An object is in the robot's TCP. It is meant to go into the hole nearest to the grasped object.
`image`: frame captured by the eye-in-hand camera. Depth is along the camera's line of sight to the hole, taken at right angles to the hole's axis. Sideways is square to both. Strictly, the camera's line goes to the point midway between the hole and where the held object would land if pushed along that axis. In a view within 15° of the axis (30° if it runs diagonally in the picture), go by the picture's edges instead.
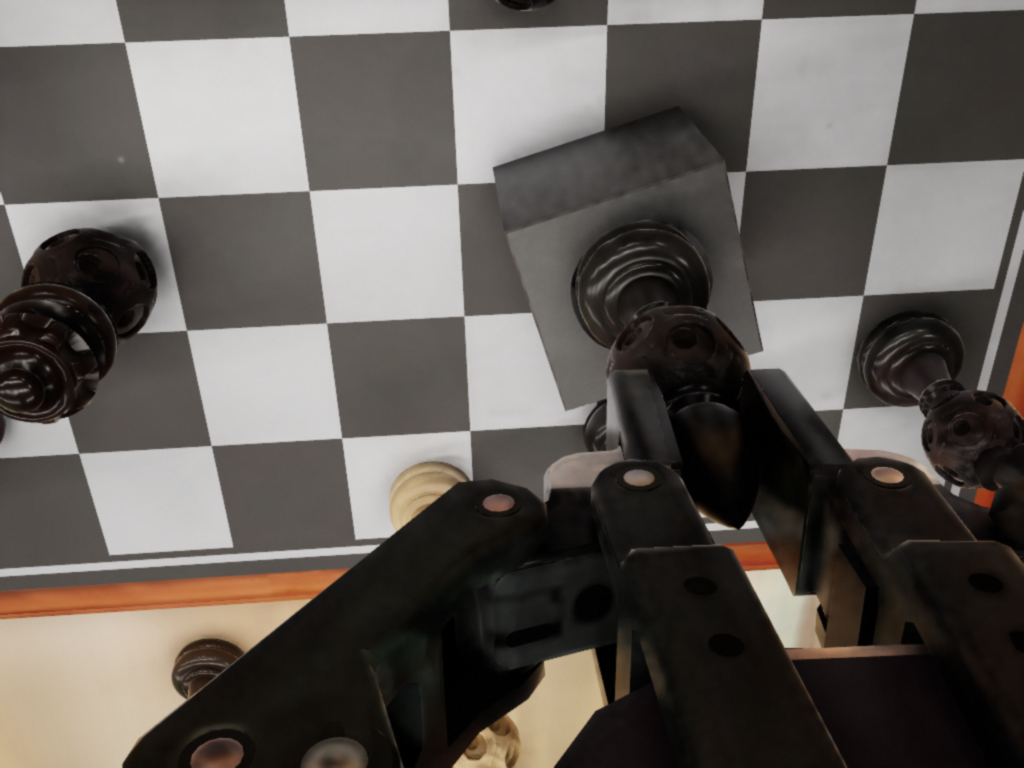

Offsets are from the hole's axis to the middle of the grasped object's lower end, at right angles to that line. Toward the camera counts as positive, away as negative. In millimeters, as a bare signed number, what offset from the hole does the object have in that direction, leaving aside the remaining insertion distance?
5.4
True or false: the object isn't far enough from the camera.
True
